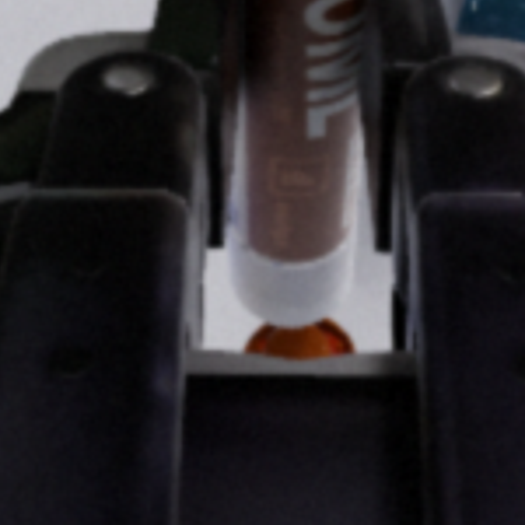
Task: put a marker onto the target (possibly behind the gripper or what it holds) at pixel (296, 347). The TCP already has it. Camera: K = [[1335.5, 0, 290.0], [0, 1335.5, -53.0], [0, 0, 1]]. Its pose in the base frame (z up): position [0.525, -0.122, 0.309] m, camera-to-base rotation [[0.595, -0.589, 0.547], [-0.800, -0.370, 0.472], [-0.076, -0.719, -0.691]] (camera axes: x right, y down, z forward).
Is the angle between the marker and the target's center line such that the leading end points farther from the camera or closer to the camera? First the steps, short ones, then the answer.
If it were straight, the marker would be seen about 33° from end-on
It's seen about 30° from end-on
Its top leans 33 - 30 = 3° closer to the camera, so its leading end points farther from the camera
Answer: Farther

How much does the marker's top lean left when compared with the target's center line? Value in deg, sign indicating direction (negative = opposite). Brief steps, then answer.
Leading end at x=290, y=272
50 mm back along its center line: x=298, y=55
If it were straight, that would be at x=259, y=43
The difference has a component of 36.8 px right
At about 8.33 px/mm, that's 36.8 / 8.33 = 4.4 mm
Its top leans asin(4.4 / 50) = 5° that way, so its leading end points left
Answer: -5

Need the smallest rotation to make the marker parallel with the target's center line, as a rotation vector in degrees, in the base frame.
[-6, -1, 0]

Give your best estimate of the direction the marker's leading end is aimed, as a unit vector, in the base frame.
[-0.03, 0.10, -0.99]

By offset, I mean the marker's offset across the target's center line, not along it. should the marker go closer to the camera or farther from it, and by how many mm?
closer to the camera, 1.6 mm

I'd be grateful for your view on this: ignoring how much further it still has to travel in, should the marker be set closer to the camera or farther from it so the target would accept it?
closer

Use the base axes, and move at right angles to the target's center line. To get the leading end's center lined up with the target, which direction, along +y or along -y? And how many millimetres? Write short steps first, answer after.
Move right ≈ -0.8 mm, along [0.69, -0.72, 0.00]
Move farther from the camera ≈ -1.6 mm, along [0.72, 0.69, 0.00]
y: -0.8 × -0.72 + -1.6 × 0.69 = -0.5 mm
Answer: -y, 0.5 mm

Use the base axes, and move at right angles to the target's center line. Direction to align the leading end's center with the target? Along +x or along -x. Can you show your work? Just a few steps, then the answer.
Move right ≈ -0.8 mm, along [0.69, -0.72, 0.00]
Move farther from the camera ≈ -1.6 mm, along [0.72, 0.69, 0.00]
x: -0.8 × 0.69 + -1.6 × 0.72 = -1.7 mm
Answer: -x

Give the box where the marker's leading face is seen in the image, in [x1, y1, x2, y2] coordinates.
[229, 219, 352, 328]

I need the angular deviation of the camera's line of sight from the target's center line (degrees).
30 degrees

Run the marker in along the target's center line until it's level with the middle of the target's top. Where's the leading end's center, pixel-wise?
x=299, y=337
